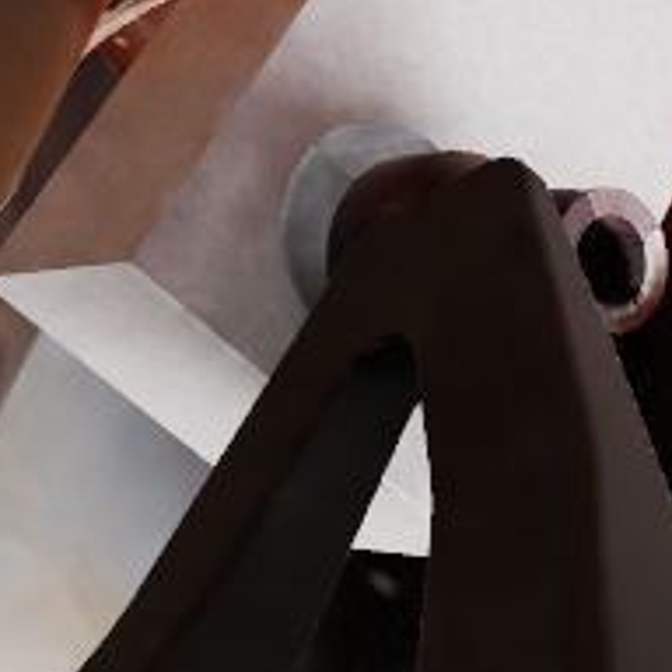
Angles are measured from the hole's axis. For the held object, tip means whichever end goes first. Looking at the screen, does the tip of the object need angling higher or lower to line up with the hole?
Lower
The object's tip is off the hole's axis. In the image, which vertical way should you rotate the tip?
Down
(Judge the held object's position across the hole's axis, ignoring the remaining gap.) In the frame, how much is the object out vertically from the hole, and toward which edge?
1.7 mm, toward the bottom edge
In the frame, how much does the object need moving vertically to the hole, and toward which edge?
1.7 mm, toward the top edge
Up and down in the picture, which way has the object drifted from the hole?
Down
